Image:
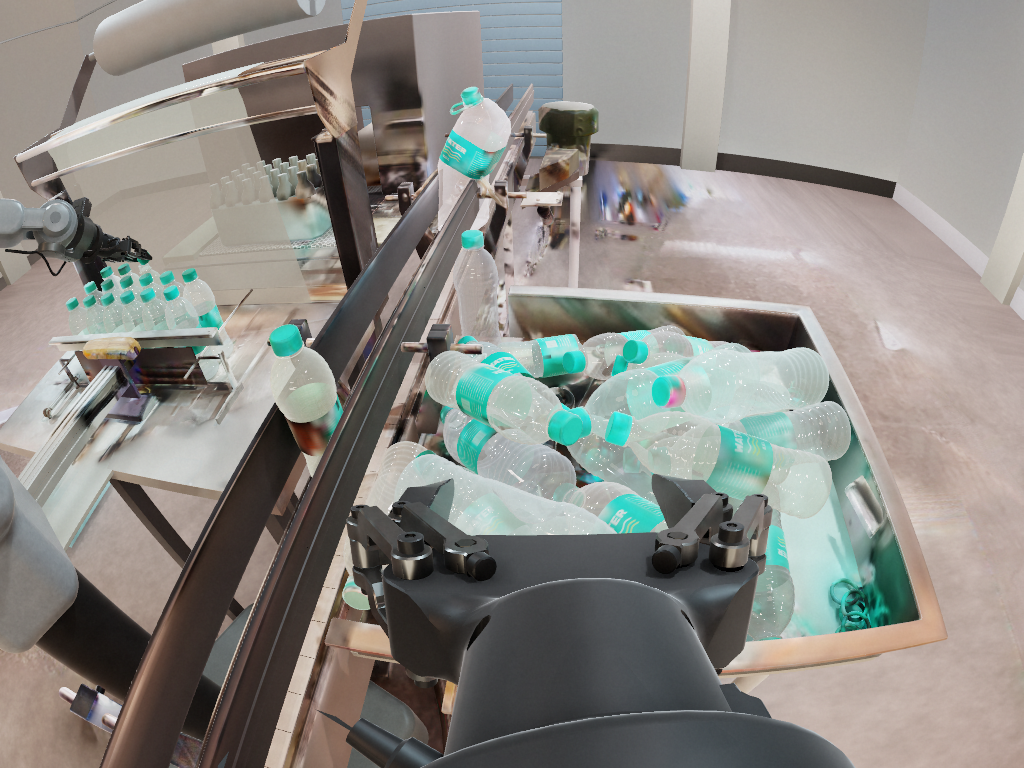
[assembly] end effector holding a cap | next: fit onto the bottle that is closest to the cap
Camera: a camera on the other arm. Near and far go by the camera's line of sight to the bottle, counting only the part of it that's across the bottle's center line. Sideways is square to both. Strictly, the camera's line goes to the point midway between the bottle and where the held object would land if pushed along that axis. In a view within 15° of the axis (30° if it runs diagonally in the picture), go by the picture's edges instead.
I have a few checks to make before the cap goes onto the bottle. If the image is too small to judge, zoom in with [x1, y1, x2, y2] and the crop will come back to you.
[90, 220, 190, 320]
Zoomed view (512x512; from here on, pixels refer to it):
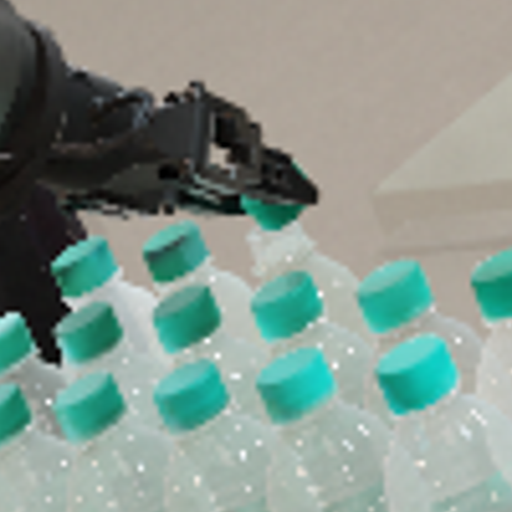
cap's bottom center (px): (286, 204)
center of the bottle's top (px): (271, 225)
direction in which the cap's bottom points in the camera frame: [0.05, 0.45, 0.89]
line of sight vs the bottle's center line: 73°
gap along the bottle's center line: 8.7 mm
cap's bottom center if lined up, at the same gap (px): (264, 208)
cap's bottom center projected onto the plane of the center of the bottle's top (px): (292, 221)
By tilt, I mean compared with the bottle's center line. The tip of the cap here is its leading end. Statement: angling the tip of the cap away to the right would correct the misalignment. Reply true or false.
false
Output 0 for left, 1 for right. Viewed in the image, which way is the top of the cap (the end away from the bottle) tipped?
0
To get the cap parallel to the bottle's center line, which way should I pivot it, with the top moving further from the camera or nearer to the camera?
further
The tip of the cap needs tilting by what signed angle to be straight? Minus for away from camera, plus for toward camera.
+17°
